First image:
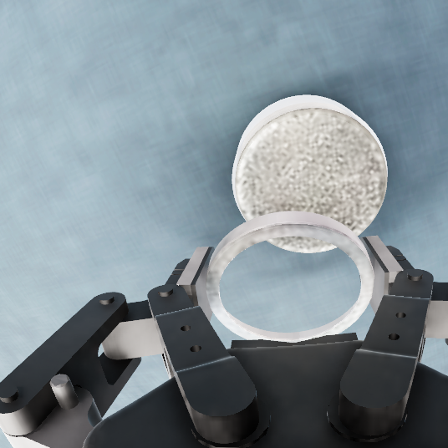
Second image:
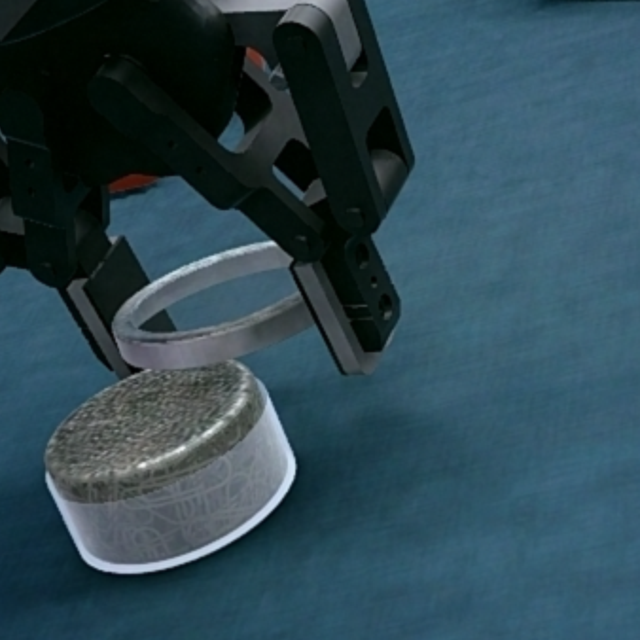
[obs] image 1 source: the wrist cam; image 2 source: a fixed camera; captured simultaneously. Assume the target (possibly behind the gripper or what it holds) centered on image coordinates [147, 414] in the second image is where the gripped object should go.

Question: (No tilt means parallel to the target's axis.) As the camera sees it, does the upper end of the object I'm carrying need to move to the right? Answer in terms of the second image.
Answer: No
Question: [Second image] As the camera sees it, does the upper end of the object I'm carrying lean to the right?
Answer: Yes
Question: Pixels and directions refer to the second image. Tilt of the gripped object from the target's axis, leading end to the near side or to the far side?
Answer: Near side
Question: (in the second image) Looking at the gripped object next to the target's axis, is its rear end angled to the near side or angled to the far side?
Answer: Far side
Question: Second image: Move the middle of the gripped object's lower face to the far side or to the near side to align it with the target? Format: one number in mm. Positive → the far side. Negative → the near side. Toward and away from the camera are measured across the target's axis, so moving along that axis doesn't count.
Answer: -20.3
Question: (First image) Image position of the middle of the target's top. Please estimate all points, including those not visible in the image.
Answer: [313, 187]
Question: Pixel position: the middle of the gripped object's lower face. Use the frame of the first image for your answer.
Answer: [289, 281]
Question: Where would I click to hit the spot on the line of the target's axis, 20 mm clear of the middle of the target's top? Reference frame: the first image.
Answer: [320, 210]
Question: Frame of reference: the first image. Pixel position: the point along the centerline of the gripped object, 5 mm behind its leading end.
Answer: [290, 289]
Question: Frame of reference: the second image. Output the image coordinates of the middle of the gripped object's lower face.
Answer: [236, 315]
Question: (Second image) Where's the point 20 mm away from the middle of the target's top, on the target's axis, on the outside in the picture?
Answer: [117, 346]
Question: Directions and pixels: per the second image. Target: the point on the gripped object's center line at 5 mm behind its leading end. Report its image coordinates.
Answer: [230, 297]
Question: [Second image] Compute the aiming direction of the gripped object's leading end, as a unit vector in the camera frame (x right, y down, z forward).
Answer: [0.27, 0.91, 0.32]
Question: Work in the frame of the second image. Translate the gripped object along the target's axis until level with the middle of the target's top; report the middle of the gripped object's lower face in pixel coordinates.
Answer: [245, 336]
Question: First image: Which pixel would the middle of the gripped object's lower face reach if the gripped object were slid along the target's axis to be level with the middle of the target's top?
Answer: [288, 271]
